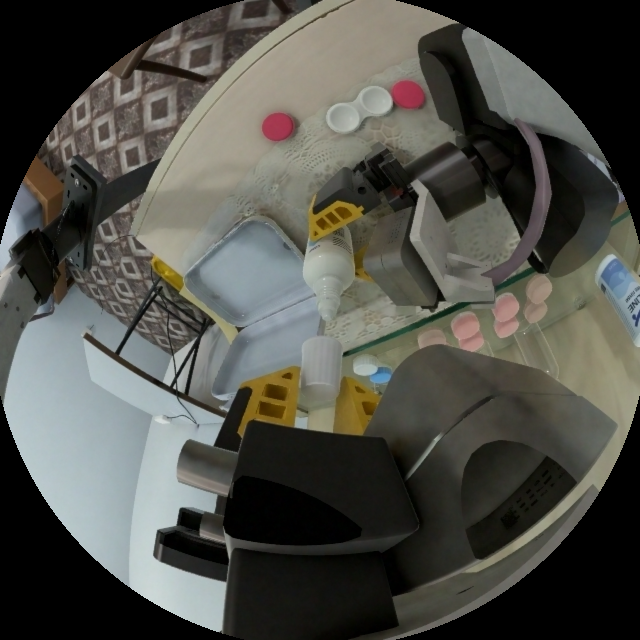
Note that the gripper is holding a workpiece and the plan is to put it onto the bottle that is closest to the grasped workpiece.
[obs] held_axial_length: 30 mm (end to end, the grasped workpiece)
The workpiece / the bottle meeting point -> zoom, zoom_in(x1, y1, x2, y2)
zoom_in(250, 270, 370, 390)
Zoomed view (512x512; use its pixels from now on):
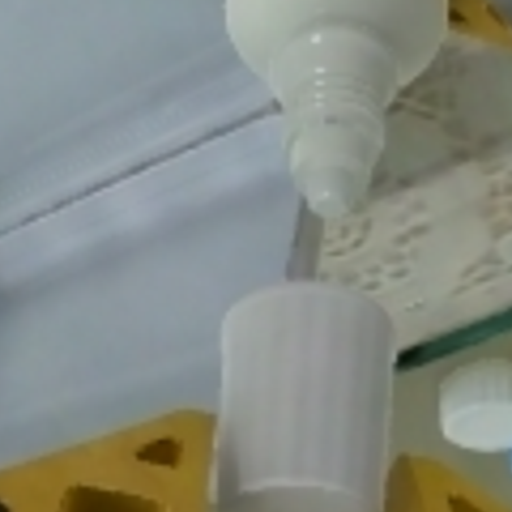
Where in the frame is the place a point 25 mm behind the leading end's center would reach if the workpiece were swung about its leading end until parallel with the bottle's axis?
(299, 501)
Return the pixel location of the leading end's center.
(309, 338)
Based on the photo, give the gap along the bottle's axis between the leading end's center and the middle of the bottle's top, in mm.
27.6 mm
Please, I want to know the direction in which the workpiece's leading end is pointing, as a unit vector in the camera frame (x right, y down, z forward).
[0.05, -0.68, 0.73]
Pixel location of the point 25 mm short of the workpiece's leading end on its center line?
(300, 491)
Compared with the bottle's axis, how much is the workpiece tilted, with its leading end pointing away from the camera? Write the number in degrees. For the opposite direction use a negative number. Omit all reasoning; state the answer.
6
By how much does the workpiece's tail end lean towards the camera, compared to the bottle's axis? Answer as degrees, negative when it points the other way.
6
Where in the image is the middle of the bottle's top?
(330, 208)
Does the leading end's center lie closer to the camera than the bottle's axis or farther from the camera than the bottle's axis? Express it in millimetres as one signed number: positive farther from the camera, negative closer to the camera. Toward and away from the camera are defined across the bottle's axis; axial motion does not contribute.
-3.7
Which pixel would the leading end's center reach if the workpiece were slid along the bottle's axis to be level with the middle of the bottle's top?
(318, 192)
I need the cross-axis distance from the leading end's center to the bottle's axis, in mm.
4.2 mm
